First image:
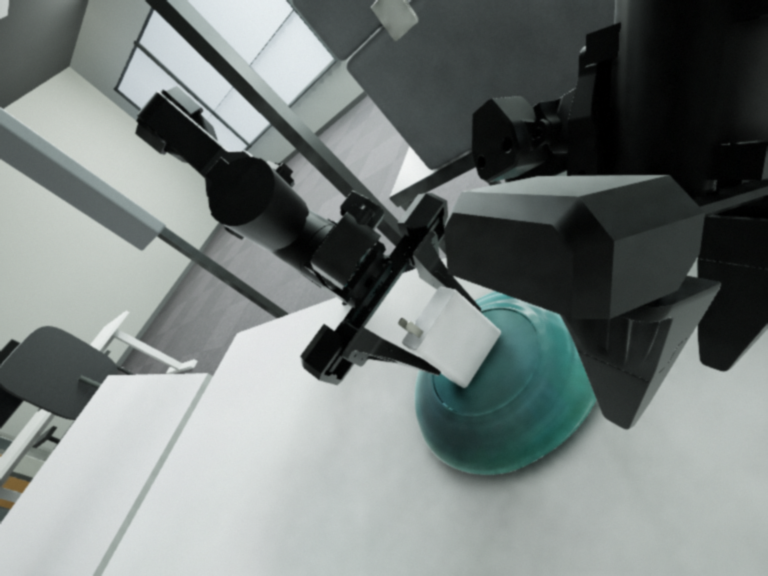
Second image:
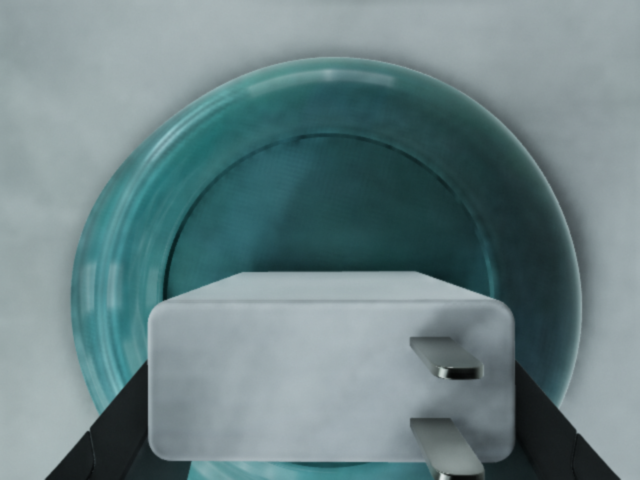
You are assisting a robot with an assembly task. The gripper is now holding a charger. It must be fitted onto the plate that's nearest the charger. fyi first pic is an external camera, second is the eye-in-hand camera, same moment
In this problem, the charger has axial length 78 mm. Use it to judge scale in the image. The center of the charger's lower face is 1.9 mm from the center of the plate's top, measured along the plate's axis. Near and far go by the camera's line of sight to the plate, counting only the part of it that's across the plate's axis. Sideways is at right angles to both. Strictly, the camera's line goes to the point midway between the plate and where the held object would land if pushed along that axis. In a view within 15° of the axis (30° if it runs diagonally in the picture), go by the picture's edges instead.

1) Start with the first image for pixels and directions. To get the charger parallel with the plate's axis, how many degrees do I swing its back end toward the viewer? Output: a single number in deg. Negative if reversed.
5
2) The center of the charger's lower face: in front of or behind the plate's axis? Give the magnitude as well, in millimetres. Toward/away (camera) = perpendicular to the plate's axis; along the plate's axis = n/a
5.8 mm behind
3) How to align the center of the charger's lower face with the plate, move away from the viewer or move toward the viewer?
toward
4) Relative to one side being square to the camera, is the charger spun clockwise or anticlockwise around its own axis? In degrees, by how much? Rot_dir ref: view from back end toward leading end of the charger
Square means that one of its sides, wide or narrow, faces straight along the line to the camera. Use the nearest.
11 degrees anticlockwise
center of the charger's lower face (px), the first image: (475, 355)
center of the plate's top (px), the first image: (480, 359)
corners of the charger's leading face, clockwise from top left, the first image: (483, 325), (503, 331), (465, 389), (448, 379)
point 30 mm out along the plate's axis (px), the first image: (461, 341)
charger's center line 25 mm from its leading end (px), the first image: (456, 340)
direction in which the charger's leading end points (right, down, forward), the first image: [0.71, 0.58, 0.41]
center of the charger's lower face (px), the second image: (329, 313)
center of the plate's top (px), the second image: (329, 293)
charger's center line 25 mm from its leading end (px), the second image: (329, 331)
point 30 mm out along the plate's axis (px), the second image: (328, 297)
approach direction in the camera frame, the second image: [0.04, 0.10, 0.99]
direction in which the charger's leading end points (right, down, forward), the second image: [0.02, 0.00, 1.00]
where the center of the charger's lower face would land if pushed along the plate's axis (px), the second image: (329, 313)
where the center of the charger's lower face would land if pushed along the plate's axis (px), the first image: (476, 356)
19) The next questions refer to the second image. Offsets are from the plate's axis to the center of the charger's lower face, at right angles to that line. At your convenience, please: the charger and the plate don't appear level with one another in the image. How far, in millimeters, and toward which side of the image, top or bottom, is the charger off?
Toward the bottom, 6.0 mm
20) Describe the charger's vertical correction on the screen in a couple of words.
Move it up
